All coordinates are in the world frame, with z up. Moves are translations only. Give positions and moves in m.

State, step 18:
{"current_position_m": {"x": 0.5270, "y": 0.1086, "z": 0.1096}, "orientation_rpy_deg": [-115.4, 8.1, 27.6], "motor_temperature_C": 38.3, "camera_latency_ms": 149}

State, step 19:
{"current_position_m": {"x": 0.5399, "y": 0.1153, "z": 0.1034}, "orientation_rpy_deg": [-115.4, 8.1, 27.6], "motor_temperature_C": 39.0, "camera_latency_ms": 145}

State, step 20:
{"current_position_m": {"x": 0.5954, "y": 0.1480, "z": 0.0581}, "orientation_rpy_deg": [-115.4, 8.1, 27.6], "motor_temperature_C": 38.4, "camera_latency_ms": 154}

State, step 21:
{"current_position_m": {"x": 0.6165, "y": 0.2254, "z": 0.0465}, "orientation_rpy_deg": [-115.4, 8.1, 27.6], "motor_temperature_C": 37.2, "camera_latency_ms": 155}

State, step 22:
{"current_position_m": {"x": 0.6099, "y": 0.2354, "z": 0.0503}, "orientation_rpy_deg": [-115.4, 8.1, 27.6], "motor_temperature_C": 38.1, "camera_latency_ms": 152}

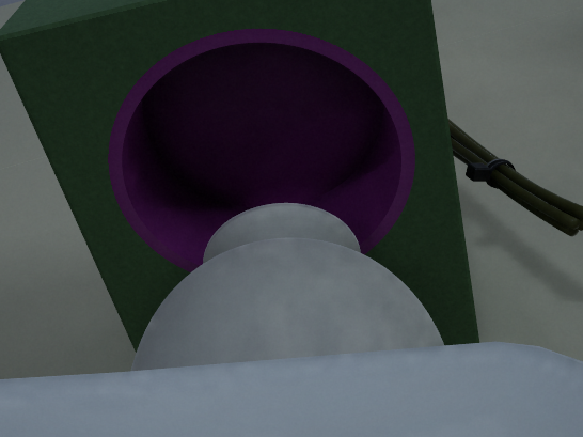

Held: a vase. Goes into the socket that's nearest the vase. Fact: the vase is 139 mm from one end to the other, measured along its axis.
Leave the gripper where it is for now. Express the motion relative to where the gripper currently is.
{"x": 0.0000, "y": 0.0000, "z": 0.0000}
